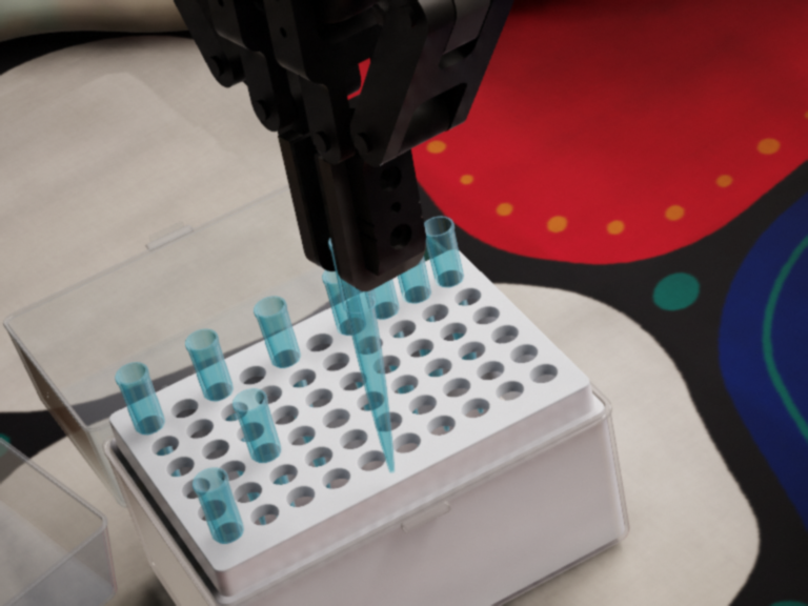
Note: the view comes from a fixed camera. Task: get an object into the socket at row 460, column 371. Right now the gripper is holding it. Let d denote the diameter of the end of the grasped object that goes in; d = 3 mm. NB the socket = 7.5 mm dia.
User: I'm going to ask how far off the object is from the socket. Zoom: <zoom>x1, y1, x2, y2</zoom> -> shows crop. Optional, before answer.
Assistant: <zoom>270, 360, 460, 550</zoom>
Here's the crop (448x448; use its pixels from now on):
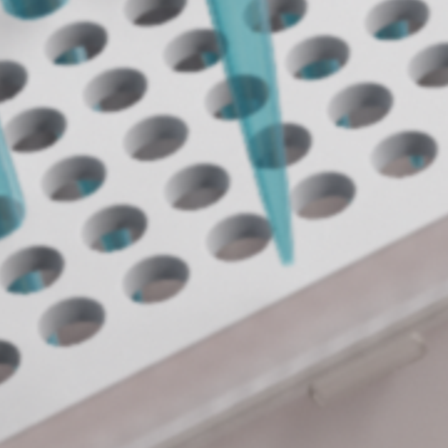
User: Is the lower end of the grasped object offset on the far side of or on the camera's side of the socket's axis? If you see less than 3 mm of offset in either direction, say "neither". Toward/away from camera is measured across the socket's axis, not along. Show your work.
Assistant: Bottom at (288,262), socket at (238,236)
Gap along the axis ≈ 3.5 mm
Pushed straight in, it lands at (294,285)
Its miss has a component of 62.1 px towards the camera
Scale that way ≈ 6.05 px/mm
Offset = 62.1 / 6.05 = 10.3 mm
So: camera's side
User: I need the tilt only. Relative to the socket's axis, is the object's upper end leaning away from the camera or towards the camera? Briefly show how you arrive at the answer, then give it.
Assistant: If it were straight, the object would be seen about 48° from end-on
It's seen about 53° from end-on
Its upper end leans 53 - 48 = 5° away from the camera, so its bottom points towards the camera
So: away
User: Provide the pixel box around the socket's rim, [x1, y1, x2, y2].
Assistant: [204, 213, 271, 260]
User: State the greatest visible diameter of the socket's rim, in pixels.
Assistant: 68 px
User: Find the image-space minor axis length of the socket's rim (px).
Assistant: 45 px
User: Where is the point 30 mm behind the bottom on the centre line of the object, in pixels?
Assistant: (244,40)
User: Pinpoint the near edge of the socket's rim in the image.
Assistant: (244,258)
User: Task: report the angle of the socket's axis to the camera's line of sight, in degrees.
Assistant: 49°
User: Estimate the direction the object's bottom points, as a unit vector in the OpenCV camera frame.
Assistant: [0.15, 0.83, 0.54]
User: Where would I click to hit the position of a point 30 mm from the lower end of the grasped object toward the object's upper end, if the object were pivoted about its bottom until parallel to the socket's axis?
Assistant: (232,58)
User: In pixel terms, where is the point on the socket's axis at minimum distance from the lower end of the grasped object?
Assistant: (231,213)
